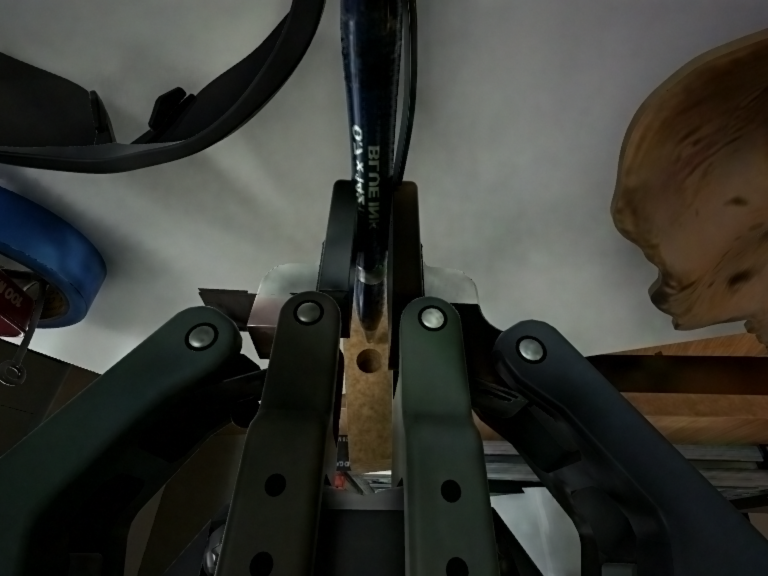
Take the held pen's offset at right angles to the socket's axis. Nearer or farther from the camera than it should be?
farther
